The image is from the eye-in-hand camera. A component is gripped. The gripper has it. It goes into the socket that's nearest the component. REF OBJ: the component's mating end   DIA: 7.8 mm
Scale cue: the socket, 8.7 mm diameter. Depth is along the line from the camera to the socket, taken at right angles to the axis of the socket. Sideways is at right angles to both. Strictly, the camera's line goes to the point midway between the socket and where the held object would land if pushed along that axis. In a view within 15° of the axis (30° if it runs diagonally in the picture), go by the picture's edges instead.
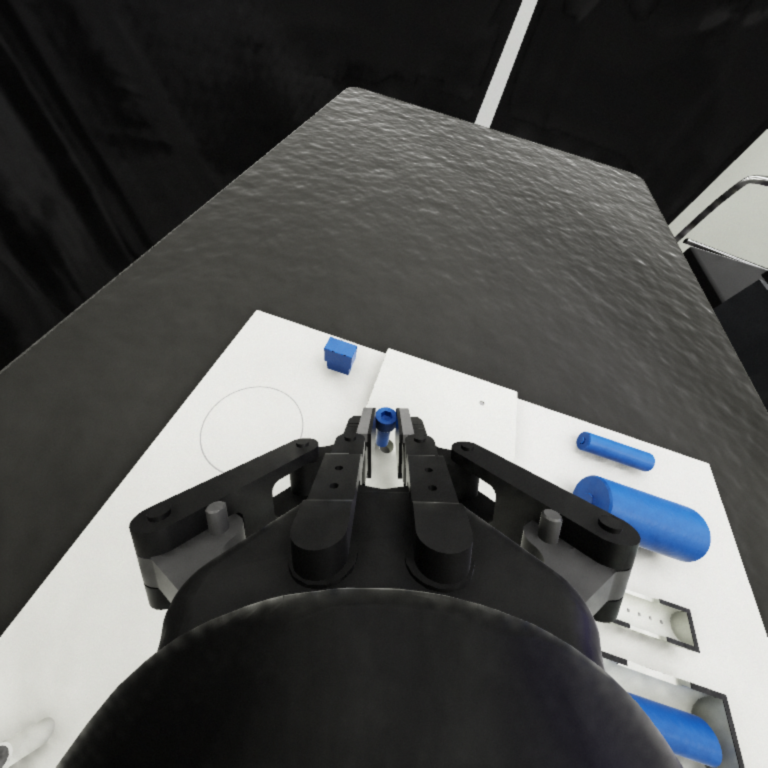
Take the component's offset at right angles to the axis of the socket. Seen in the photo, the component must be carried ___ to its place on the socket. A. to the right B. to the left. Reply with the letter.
A

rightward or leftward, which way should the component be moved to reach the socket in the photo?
rightward

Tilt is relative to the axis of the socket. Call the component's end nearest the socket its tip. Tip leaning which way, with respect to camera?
Toward the camera.

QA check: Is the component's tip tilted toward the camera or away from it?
The tip is tilted 11° toward the camera.

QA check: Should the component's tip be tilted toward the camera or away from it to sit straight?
The tip should be tilted 11° away from the camera.

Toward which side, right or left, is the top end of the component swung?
left

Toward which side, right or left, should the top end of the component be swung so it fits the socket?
right
